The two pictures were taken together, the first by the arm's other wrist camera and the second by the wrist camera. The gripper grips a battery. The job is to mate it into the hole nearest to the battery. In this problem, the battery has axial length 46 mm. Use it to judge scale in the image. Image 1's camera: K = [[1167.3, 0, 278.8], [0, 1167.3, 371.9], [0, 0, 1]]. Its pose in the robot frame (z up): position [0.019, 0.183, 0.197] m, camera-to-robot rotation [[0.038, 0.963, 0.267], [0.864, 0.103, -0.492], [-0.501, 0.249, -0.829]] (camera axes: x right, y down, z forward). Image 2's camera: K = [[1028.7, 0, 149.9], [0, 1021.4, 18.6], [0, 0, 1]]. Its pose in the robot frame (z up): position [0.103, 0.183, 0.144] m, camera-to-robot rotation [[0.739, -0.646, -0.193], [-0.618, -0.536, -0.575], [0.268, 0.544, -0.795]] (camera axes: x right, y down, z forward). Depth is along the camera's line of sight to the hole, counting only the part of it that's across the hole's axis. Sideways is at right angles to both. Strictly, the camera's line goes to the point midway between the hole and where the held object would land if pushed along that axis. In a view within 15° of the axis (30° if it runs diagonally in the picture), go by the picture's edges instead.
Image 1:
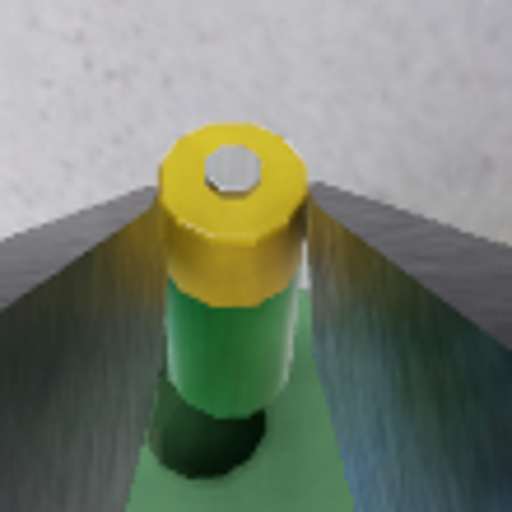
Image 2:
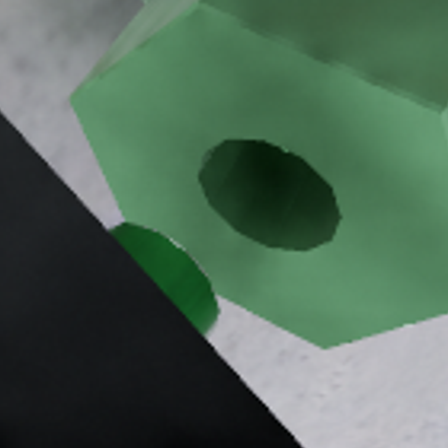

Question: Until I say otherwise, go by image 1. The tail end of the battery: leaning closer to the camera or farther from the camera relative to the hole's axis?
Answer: farther
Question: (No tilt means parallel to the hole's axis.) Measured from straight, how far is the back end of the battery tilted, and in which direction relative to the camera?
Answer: 6°, away from the camera
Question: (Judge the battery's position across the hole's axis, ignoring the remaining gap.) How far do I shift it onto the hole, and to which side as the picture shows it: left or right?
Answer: 6.2 mm to the left
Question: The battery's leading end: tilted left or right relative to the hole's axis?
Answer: left
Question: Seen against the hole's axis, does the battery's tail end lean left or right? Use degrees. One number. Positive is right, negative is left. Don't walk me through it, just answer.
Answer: 9
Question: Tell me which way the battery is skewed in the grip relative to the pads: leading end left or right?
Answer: left
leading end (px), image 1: [229, 367]
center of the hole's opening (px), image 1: [203, 417]
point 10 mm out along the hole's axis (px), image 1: [195, 398]
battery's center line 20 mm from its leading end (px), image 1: [230, 294]
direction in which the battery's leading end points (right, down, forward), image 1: [-0.05, 0.45, 0.89]
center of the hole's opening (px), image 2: [267, 196]
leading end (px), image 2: [166, 272]
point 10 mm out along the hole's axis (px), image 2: [237, 251]
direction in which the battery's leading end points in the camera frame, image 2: [0.60, -0.53, 0.60]
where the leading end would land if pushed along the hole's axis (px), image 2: [228, 168]
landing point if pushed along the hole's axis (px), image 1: [242, 405]
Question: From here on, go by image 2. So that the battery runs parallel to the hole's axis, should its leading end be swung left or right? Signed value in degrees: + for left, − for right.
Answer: 10
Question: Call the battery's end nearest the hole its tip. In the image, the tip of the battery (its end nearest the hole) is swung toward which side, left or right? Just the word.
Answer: right
